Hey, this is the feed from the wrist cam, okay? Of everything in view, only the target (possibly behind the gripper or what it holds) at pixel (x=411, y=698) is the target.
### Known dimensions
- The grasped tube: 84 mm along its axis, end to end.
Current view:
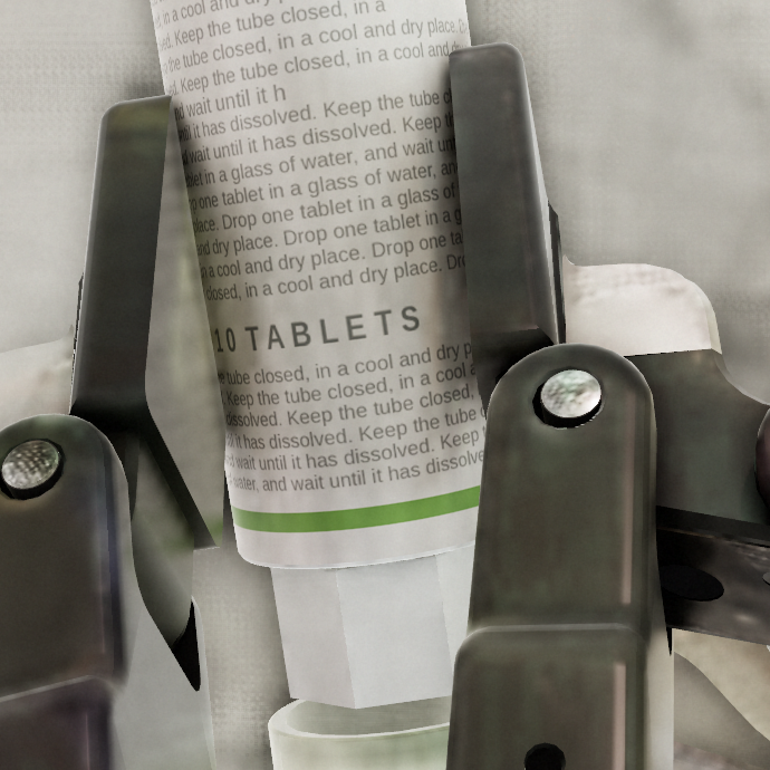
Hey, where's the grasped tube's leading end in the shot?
(406, 668)
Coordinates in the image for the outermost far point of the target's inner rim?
(407, 671)
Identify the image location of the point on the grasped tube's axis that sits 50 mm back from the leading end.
(331, 154)
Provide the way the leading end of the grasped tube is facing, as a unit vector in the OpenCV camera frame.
[0.14, 0.98, 0.13]
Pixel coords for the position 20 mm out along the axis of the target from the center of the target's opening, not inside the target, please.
(381, 499)
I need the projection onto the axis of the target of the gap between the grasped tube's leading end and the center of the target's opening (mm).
3.5 mm
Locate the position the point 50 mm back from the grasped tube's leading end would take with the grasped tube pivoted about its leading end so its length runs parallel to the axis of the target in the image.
(329, 157)
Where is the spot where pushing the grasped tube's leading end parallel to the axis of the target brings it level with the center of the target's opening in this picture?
(411, 703)
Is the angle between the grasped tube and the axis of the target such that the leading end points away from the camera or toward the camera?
away
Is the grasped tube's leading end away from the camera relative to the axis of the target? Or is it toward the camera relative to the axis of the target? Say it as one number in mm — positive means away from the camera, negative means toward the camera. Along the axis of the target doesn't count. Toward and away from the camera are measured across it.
-2.4
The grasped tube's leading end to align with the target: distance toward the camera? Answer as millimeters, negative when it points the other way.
-2.4
